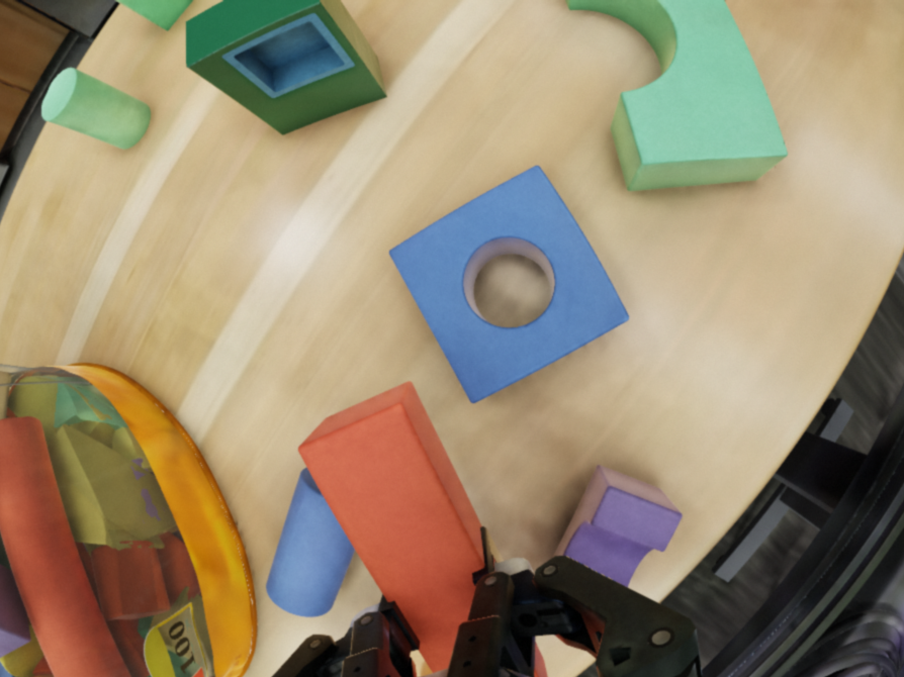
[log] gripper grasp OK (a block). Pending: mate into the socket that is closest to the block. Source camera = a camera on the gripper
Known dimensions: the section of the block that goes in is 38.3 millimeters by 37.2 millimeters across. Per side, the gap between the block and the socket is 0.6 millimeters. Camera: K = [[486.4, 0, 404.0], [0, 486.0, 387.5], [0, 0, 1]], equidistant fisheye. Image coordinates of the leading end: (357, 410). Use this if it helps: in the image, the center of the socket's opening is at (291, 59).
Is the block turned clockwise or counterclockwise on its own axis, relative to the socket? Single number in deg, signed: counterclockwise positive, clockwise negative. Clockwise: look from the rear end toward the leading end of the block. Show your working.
Across its leading end, its midline runs from (311, 431) to (406, 388)
Matched to the socket, that would run from (313, 429) to (405, 390)
So it's rolled about 8° clockwise
So: -8

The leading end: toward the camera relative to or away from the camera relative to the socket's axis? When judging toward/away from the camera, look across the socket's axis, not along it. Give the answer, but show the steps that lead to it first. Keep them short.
Leading end at (357, 410), socket at (291, 59)
Gap along the axis ≈ 160.4 mm
Pushed straight in, it lands at (289, 28)
Its miss has a component of 30.4 px toward the camera
Scale that way ≈ 1.36 px/mm
Offset = 30.4 / 1.36 = 22.4 mm
So: Toward

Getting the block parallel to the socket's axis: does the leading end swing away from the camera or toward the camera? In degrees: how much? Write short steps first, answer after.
If it were straight, the block would be seen about 93° from end-on
It's seen about 98° from end-on
Its rear end leans 98 - 93 = 5° away from the camera, so its leading end points toward the camera
So: Away, 5°

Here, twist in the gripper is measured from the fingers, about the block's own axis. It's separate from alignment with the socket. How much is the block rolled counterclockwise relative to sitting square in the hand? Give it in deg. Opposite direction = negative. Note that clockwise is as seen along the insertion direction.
-1

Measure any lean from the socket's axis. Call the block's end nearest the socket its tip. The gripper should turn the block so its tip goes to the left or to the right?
So the tip goes to the right.

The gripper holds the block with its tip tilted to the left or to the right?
The tip is tilted to the left.

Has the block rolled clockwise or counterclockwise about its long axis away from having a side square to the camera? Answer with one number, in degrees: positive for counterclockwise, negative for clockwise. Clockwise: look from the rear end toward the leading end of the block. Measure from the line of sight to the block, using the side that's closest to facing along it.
+16

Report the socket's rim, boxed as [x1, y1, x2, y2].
[232, 20, 345, 92]

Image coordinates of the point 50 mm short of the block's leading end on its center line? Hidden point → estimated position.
(419, 531)

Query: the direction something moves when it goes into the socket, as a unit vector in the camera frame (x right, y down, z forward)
[-0.20, -0.98, -0.03]

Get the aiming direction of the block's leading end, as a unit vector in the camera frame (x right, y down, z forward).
[-0.43, -0.89, -0.14]
